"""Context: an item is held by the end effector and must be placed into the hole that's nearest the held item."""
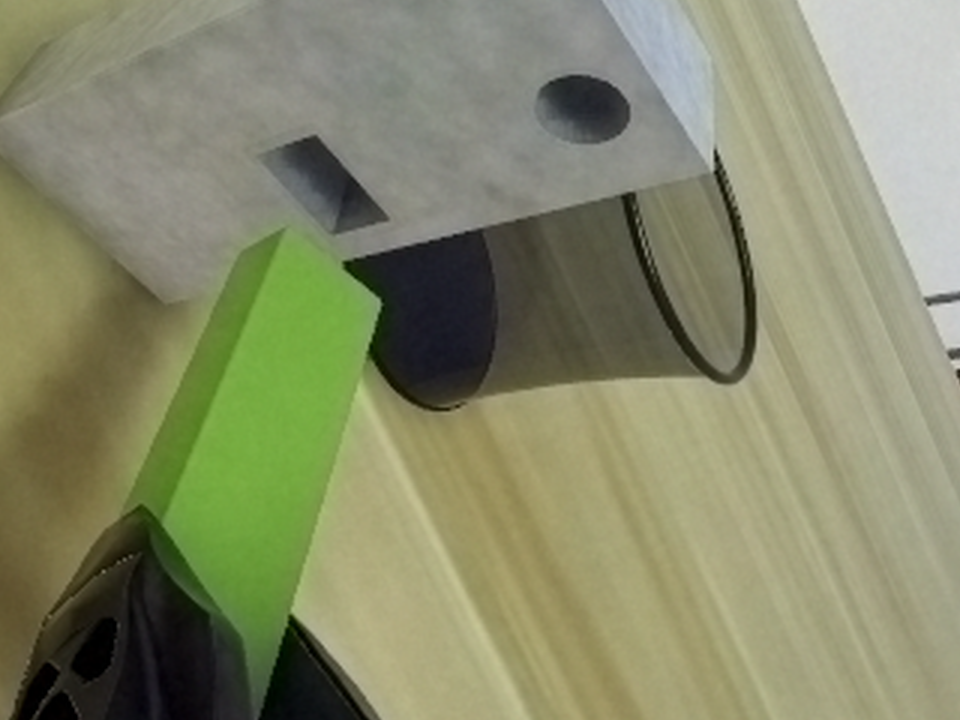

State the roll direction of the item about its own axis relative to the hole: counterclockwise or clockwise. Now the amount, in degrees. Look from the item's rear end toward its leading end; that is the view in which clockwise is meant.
10.9° counterclockwise

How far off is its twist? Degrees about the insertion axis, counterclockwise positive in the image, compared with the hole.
+10.9

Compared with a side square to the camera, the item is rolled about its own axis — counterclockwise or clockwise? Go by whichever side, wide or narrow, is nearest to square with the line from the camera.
clockwise

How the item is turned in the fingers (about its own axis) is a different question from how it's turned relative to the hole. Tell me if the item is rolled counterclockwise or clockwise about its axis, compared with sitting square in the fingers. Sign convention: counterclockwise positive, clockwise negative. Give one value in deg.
11.7

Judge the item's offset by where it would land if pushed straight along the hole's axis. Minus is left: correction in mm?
-3 mm

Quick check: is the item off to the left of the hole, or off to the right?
It's off to the right.
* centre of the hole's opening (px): x=323, y=187
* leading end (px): x=311, y=274
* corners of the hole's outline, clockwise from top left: x=254, y=155, x=315, y=134, x=391, y=220, x=330, y=236
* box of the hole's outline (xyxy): [254, 134, 391, 236]
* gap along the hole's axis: 1.7 cm
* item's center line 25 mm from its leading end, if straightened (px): x=265, y=402
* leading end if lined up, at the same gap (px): x=296, y=258
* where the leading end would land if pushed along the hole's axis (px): x=337, y=203
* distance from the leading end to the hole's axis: 0.5 cm
